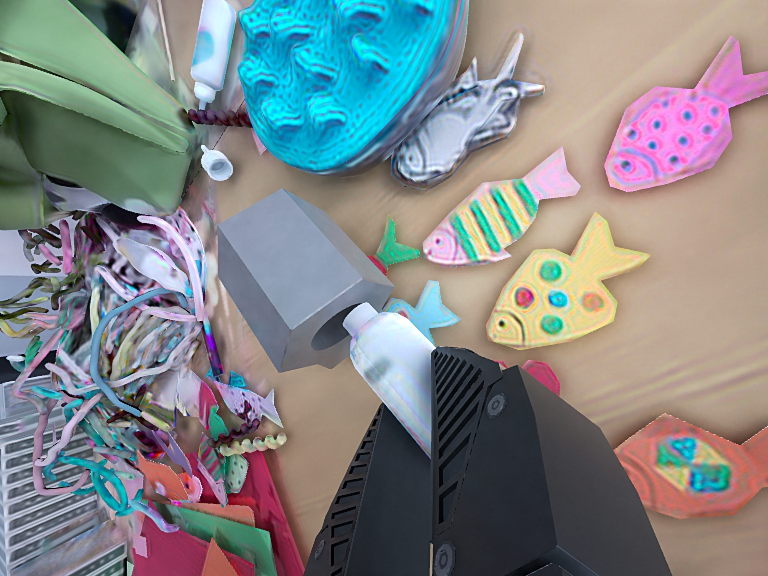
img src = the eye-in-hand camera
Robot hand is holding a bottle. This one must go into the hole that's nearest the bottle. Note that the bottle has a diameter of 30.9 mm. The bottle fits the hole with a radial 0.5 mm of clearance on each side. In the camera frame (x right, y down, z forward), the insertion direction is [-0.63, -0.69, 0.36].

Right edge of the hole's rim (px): (367, 305)
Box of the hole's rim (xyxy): [311, 303, 367, 350]
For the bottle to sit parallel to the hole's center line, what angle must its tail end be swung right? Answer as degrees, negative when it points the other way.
-2
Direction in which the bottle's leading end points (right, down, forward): [-0.66, -0.67, 0.33]
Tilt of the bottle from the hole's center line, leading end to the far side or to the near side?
Near side
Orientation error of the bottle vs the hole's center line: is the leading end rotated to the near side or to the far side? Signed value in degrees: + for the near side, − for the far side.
2
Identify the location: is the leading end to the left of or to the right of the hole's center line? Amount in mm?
Right, 9.1 mm
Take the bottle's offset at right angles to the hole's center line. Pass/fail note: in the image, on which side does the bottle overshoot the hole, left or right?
Right
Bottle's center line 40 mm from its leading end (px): (417, 382)
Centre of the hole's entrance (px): (340, 327)
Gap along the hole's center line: 1.5 mm
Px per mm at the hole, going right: 2.2
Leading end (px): (356, 314)
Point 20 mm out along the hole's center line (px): (366, 360)
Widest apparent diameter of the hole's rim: 70 px
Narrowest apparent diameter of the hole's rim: 24 px
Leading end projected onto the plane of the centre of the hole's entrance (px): (354, 312)
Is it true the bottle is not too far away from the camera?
Yes
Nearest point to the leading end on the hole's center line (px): (342, 329)
